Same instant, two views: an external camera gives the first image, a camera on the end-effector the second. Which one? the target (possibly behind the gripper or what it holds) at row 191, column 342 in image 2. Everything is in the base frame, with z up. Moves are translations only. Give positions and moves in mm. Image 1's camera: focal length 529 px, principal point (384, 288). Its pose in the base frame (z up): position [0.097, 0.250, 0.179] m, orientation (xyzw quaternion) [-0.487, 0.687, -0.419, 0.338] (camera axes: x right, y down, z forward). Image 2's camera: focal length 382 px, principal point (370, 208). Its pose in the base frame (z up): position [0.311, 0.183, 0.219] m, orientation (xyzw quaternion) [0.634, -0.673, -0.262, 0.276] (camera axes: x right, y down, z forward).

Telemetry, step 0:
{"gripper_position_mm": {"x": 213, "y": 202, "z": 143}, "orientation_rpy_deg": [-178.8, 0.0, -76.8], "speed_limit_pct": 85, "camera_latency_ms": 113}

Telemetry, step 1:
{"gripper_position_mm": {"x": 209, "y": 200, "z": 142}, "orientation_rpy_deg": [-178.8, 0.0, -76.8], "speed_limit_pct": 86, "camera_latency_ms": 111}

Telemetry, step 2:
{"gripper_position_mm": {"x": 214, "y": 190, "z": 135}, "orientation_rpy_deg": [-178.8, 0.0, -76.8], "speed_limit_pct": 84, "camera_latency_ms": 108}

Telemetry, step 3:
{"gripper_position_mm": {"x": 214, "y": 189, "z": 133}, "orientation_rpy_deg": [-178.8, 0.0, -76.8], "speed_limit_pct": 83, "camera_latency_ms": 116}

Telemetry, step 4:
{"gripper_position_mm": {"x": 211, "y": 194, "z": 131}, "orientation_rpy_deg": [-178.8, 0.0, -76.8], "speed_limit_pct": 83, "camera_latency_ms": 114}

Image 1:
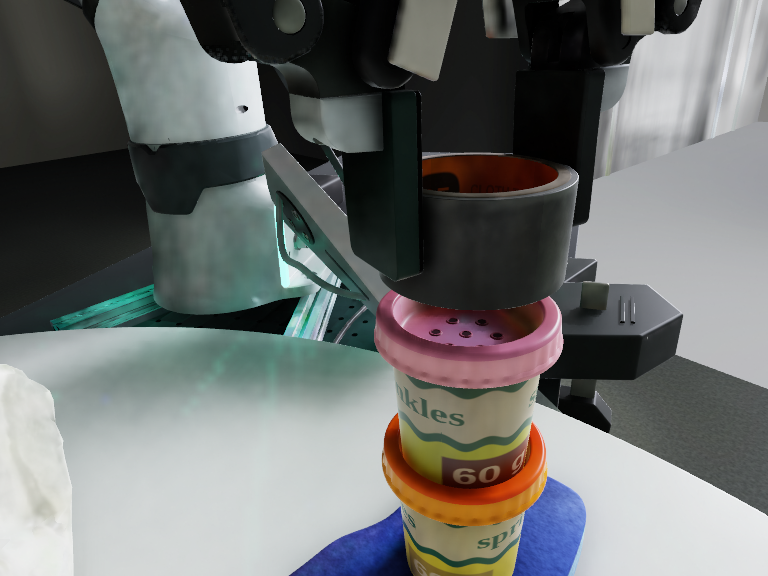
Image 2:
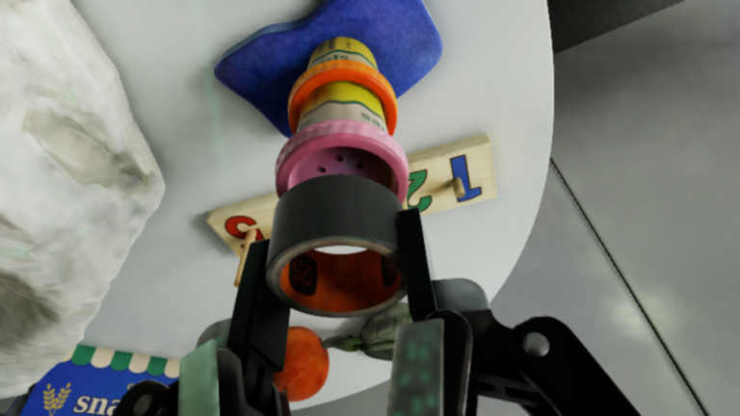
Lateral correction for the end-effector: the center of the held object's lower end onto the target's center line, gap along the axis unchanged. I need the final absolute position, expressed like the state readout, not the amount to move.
{"x": 215, "y": 193, "z": 131}
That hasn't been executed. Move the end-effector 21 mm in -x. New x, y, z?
{"x": 190, "y": 194, "z": 131}
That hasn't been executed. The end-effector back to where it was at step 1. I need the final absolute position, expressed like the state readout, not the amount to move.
{"x": 209, "y": 200, "z": 142}
